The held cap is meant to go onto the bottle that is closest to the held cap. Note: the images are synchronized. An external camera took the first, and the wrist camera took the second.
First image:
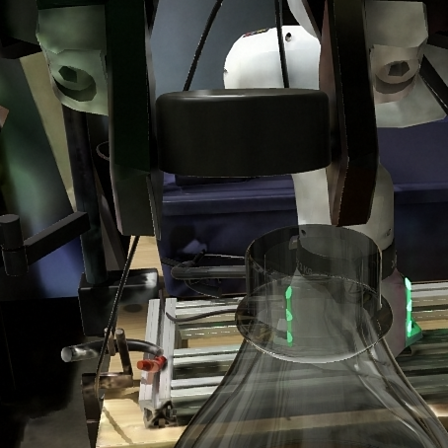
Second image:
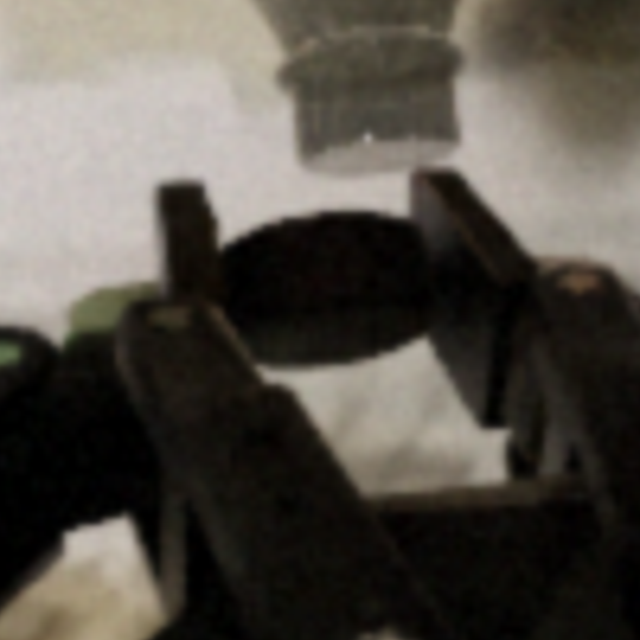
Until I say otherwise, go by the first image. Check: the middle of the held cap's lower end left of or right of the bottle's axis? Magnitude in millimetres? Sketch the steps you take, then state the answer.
Leading end at (245, 165), bottle at (312, 248)
Gap along the axis ≈ 14.5 mm
Pushed straight on, it lands at (249, 241)
Its miss has a component of 62.5 px left
Scale that way ≈ 5.53 px/mm
Offset = 62.5 / 5.53 = 11.3 mm
=> Left, 11.3 mm
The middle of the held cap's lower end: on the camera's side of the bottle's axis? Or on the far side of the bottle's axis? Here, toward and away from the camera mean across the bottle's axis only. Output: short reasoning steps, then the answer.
The first image: leading end at (245, 165), bottle at (312, 248)
The second image: leading end at (318, 254), bottle at (379, 159)
Let g be the gap along the axis, d the offset away from the first image's camera, and s the offset to the right in the first image
s ≈ -11.3 mm
In the first image it looks 14.7 mm out along the axis: 0.91 g + 0.41 d + 0.01 s = 14.7
In the second image it looks 12.3 mm out along the axis: 0.97 g - 0.23 d + 0.07 s = 12.3
Solving: g = 14.5 mm, d = 4.0 mm
=> Far side
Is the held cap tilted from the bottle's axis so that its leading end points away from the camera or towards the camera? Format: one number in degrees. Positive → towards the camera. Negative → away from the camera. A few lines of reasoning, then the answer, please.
Leading end at (245, 165)
10 mm back along its center line: (243, 108)
If it were straight, that would be at (242, 110)
The difference has a component of 3.5 px away from the camera
At about 1.66 px/mm, that's 3.5 / 1.66 = 2.1 mm
Its tail end leans asin(2.1 / 10) = 12° that way, so its leading end points towards the camera
=> 12
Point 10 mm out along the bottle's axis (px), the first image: (311, 196)
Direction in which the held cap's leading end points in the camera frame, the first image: [0.02, 0.97, 0.24]
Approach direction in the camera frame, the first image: [0.00, 0.90, 0.44]
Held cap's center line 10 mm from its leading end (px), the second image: (327, 321)
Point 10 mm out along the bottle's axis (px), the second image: (384, 225)
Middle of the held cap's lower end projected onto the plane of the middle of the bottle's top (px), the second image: (311, 154)
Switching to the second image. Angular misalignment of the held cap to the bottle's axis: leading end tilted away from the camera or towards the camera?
Away
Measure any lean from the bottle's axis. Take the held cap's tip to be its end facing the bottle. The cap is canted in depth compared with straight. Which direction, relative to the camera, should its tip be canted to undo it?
Toward the camera
